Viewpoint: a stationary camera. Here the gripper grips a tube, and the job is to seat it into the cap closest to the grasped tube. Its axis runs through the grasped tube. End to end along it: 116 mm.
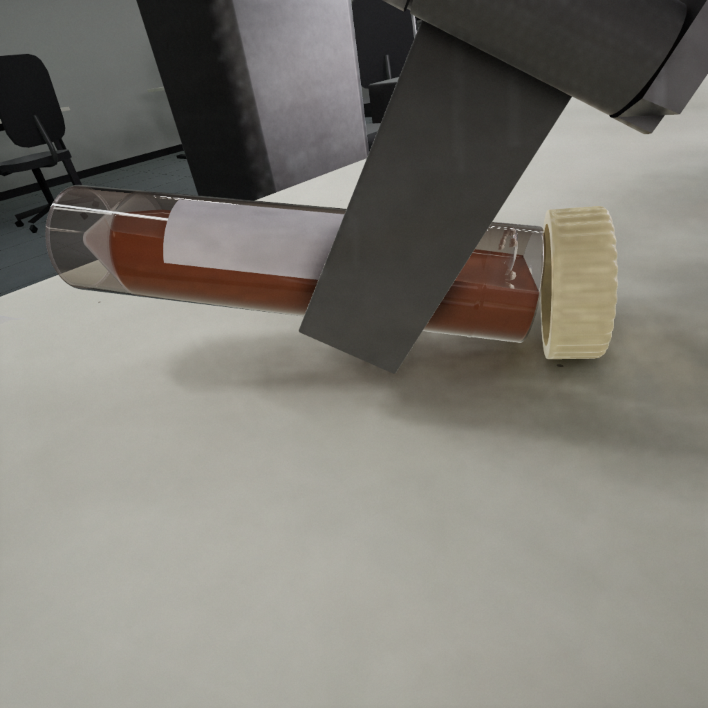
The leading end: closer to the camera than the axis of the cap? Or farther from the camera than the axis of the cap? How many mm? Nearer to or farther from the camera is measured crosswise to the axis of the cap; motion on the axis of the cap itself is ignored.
Can't tell exactly from this view: somewhere between 3.0 mm closer and 9.0 mm farther. I'd look again from closer, or from another side.

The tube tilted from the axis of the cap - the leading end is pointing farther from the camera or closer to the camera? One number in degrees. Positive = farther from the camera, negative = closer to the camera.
9

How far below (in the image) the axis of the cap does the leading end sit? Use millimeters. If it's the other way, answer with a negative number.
-0.2

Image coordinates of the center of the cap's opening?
(546, 285)

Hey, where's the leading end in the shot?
(528, 285)

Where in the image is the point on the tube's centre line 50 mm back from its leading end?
(323, 262)

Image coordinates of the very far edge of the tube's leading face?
(517, 284)

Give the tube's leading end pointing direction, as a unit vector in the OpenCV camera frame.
[0.98, 0.13, -0.12]

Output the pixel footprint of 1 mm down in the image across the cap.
4.3

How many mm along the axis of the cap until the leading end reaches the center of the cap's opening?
3.8 mm

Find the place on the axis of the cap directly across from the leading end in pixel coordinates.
(528, 286)

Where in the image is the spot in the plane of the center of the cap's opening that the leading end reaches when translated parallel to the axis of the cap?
(546, 284)

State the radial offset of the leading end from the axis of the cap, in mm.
0.5 mm

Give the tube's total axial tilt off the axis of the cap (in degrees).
13°
